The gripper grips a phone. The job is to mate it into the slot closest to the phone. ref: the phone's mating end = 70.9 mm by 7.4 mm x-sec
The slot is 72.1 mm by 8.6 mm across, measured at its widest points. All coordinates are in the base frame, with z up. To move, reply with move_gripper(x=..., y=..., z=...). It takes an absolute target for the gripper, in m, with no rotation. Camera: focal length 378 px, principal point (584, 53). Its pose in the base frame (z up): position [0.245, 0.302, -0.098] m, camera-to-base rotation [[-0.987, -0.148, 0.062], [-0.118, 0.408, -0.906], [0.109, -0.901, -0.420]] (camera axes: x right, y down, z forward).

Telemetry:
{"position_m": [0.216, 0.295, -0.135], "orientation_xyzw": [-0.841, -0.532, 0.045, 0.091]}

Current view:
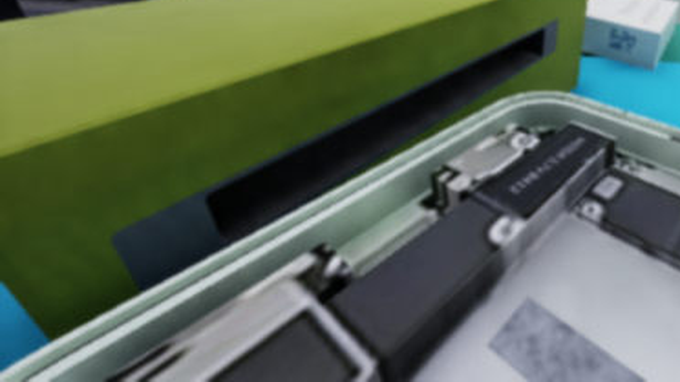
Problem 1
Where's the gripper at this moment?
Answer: [0.216, 0.295, -0.135]
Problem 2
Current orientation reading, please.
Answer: [-0.841, -0.532, 0.045, 0.091]
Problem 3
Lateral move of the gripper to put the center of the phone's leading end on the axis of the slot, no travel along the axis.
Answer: move_gripper(x=0.207, y=0.272, z=-0.136)
